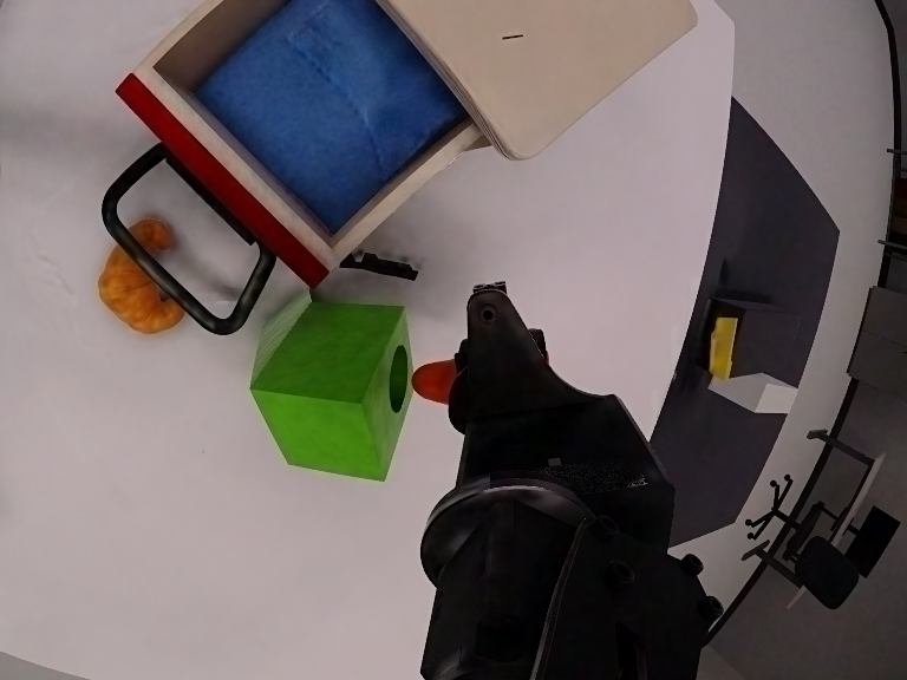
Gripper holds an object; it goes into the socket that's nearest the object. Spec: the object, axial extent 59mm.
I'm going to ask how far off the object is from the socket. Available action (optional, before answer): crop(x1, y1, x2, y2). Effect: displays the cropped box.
crop(330, 290, 490, 450)
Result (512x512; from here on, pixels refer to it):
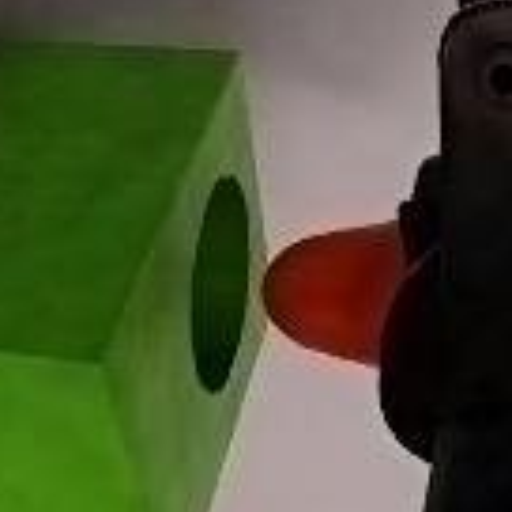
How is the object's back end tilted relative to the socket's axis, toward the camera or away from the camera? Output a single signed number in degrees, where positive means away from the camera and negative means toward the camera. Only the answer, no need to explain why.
1.5
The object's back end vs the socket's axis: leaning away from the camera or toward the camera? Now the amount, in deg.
1.5° away
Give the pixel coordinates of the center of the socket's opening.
[221, 285]
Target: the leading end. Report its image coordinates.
[261, 288]
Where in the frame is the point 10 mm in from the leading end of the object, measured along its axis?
[333, 293]
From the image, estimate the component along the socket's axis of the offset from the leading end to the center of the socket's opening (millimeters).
7.3
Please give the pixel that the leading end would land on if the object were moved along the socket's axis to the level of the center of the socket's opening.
[211, 283]
